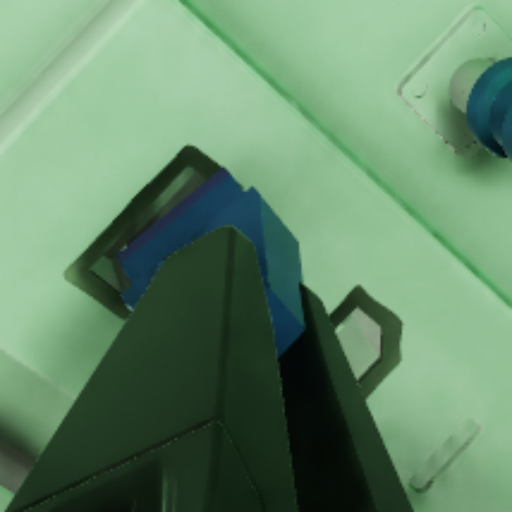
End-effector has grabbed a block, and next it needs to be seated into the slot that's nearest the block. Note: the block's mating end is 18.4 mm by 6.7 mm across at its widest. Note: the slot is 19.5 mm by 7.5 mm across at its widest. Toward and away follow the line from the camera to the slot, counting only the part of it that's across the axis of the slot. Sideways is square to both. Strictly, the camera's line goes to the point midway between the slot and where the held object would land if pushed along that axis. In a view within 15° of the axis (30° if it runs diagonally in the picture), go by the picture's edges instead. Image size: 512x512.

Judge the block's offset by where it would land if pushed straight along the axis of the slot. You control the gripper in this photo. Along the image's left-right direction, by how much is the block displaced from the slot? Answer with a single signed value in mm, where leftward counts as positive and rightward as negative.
-4 mm
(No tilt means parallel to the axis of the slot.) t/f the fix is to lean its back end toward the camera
true
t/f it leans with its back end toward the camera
false
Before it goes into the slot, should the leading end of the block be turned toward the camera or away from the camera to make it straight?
away
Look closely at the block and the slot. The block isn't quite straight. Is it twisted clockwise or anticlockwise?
clockwise
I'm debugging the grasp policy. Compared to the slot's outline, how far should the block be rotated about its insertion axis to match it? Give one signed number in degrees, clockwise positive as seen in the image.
-8.2°
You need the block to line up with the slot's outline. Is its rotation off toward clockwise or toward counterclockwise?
It's off toward clockwise.
